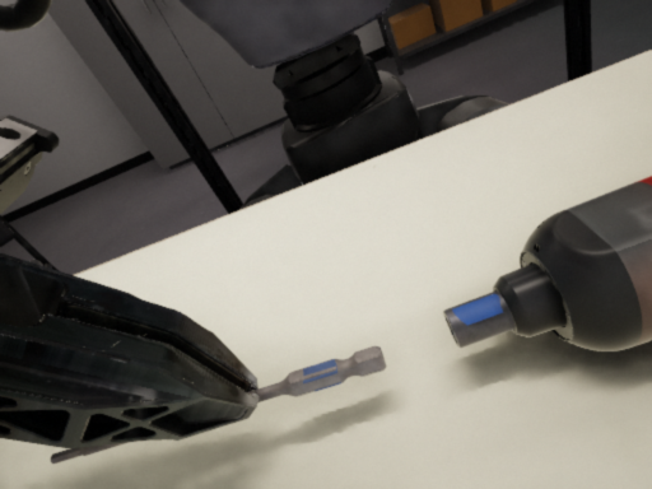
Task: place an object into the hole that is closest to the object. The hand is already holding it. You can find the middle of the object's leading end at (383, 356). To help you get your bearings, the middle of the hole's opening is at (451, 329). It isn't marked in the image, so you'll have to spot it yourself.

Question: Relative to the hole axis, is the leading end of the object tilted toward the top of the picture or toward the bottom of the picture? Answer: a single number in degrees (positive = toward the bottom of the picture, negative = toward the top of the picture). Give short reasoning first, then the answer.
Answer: Leading end at (383, 356)
50 mm back along its center line: (210, 410)
If it were straight, that would be at (217, 417)
The difference has a component of 9.0 px toward the top of the picture
At about 3.75 px/mm, that's 9.0 / 3.75 = 2.4 mm
Its rear end leans asin(2.4 / 50) = 3° that way, so its leading end points toward the bottom of the picture
Answer: 3

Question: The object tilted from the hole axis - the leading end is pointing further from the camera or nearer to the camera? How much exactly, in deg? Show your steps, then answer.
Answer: If it were straight, the object would be seen about 96° from end-on
It's seen about 92° from end-on
Its rear end leans 96 - 92 = 4° nearer to the camera, so its leading end points further from the camera
Answer: Further, 4°

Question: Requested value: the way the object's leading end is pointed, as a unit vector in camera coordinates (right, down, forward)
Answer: [0.94, -0.32, -0.09]

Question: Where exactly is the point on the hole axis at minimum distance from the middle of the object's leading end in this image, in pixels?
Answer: (382, 354)

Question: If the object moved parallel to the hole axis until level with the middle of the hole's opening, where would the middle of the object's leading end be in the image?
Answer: (452, 331)
